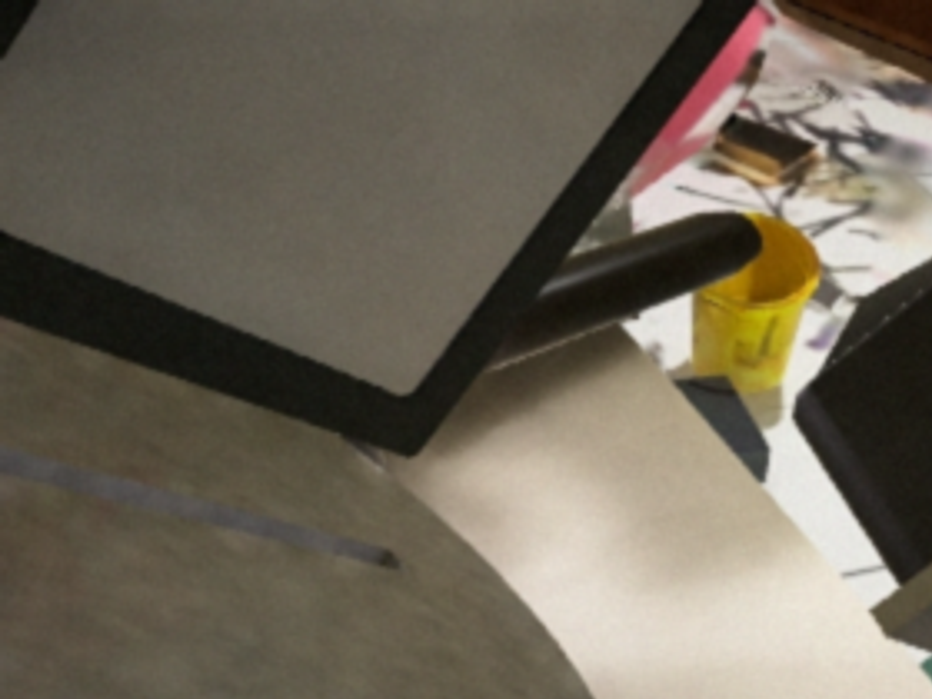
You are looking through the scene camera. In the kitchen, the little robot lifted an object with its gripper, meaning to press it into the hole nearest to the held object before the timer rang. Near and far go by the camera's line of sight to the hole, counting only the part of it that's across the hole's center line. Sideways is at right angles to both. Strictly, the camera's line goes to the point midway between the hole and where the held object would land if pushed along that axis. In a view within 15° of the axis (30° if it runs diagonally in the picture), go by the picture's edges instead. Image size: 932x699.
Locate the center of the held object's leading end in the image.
(169, 370)
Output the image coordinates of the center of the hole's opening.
(172, 503)
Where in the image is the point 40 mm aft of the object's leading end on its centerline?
(406, 29)
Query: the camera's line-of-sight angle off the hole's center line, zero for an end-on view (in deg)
68°
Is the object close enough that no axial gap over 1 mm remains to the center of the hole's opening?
no
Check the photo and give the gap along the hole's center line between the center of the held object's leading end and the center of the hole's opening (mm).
14.5 mm
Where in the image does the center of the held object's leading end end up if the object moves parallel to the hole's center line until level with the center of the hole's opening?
(88, 485)
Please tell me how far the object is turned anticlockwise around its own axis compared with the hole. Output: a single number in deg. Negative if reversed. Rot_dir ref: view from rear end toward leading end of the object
1
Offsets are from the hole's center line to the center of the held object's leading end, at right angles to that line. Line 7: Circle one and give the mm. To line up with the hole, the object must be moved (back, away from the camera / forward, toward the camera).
Back, away from the camera, 7.0 mm
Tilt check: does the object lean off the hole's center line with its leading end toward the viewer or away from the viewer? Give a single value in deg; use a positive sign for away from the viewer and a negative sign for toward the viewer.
0
